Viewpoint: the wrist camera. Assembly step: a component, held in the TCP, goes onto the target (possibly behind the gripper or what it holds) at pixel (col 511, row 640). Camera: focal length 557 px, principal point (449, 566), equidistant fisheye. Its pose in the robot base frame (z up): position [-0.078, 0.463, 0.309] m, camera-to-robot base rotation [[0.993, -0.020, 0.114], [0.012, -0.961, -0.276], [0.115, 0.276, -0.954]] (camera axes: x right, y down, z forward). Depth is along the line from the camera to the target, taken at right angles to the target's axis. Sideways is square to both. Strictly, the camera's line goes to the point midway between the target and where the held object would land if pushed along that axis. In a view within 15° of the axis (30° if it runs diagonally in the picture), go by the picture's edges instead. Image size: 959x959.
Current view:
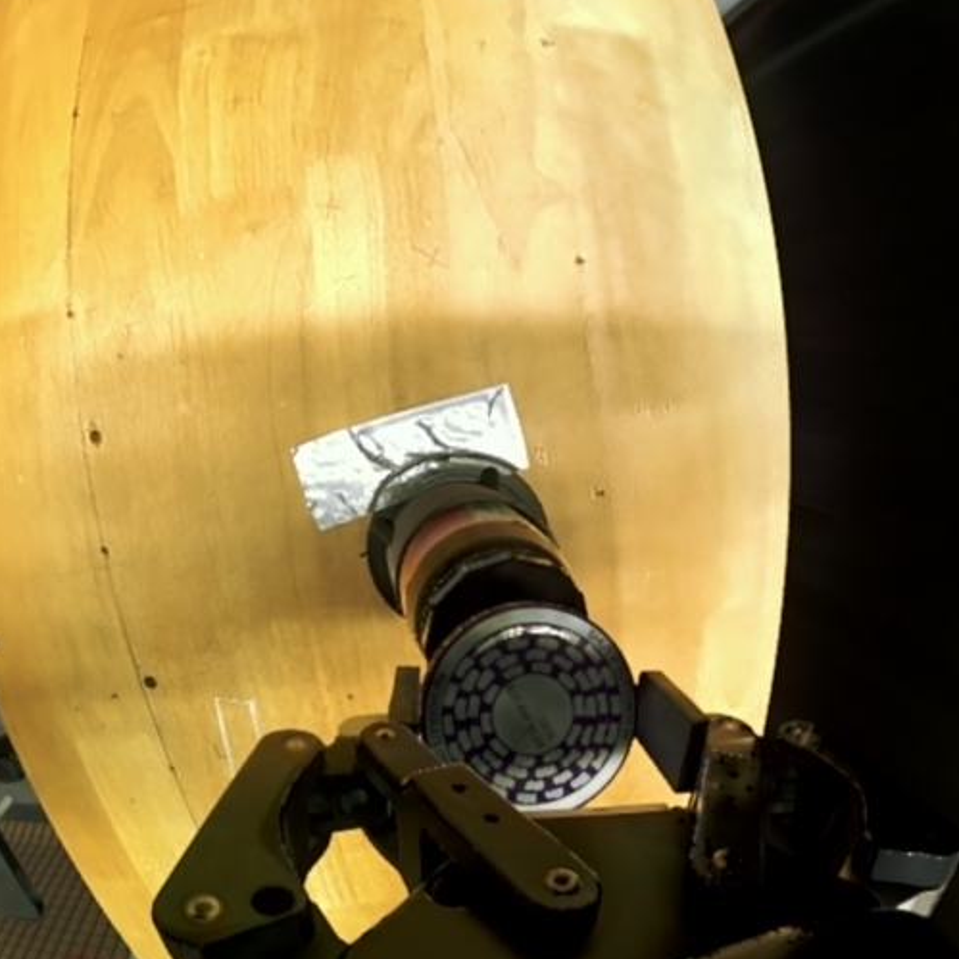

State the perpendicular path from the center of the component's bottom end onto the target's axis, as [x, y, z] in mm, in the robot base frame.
[1.1, 9.7, 0.0]

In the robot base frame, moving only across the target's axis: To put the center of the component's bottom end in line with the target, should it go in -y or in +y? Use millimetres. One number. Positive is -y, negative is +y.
-9.7

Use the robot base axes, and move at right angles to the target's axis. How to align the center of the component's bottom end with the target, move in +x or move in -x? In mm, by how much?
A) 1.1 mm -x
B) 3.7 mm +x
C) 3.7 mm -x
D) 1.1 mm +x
D

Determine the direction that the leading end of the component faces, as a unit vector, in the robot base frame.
[0.05, -0.42, -0.91]

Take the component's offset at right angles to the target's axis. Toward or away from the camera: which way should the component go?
Toward the camera

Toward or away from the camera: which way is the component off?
Away from the camera

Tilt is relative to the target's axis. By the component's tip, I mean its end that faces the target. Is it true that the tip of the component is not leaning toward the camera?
Yes

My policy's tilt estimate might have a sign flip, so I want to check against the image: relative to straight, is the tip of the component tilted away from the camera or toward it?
The tip is tilted away from the camera.

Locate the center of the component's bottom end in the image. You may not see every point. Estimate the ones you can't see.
(528, 712)

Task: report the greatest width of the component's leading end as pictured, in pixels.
218

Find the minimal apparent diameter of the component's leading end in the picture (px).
210

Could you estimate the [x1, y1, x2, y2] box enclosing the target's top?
[424, 557, 592, 714]

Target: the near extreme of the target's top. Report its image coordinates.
(474, 567)

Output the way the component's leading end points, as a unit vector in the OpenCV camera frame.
[-0.06, 0.15, 0.99]

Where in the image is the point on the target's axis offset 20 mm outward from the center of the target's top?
(524, 665)

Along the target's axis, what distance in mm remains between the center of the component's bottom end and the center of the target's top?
32.4 mm

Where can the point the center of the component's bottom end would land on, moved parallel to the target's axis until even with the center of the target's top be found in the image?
(506, 665)
